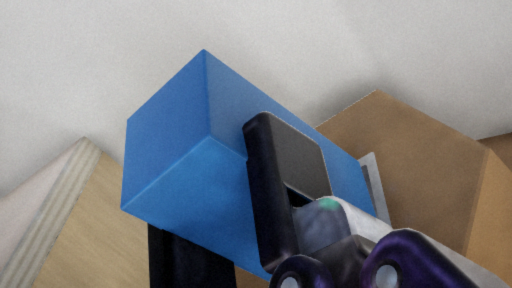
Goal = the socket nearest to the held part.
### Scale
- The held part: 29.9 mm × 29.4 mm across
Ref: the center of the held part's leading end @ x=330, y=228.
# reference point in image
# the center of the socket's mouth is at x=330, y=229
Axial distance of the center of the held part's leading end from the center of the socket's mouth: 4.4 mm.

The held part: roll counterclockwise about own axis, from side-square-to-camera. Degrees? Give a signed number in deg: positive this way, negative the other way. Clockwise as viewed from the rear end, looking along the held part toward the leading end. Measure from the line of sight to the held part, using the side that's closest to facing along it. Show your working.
Across its leading end, its midline runs from x=292, y=253 to x=372, y=201
Square to the camera, that would run from x=303, y=273 to x=357, y=182
So it's rolled about 35° clockwise
=> -35

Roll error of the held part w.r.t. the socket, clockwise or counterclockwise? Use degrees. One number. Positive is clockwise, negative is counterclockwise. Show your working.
Across its leading end, its midline runs from x=292, y=253 to x=372, y=201
Matched to the socket, that would run from x=291, y=250 to x=373, y=203
So it's rolled about 4° counterclockwise
=> -4

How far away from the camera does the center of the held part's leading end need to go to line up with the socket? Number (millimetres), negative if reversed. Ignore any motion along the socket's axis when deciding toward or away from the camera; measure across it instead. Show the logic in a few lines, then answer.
Leading end at x=330, y=228, socket at x=330, y=229
Gap along the axis ≈ 4.4 mm
Pushed straight in, it lands at x=339, y=234
Its miss has a component of 10.4 px toward the camera
Scale that way ≈ 2.49 px/mm
Offset = 10.4 / 2.49 = 4.2 mm
=> 4.2

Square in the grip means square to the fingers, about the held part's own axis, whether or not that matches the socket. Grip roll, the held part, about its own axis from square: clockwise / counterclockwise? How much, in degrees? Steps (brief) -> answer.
Across its leading end, its midline runs from x=292, y=253 to x=372, y=201
Square in the fingers, that would run from x=291, y=250 to x=373, y=203
So it's rolled about 3° counterclockwise
=> 3° counterclockwise

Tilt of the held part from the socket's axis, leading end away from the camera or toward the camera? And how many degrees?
1° toward

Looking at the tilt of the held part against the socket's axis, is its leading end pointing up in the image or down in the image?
up

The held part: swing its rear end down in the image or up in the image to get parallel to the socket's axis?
up

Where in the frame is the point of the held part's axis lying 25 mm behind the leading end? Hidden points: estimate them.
x=268, y=190

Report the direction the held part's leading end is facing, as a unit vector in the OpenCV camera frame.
[0.70, 0.46, 0.55]

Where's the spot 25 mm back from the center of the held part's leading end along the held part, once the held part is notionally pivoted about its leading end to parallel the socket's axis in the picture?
x=272, y=186
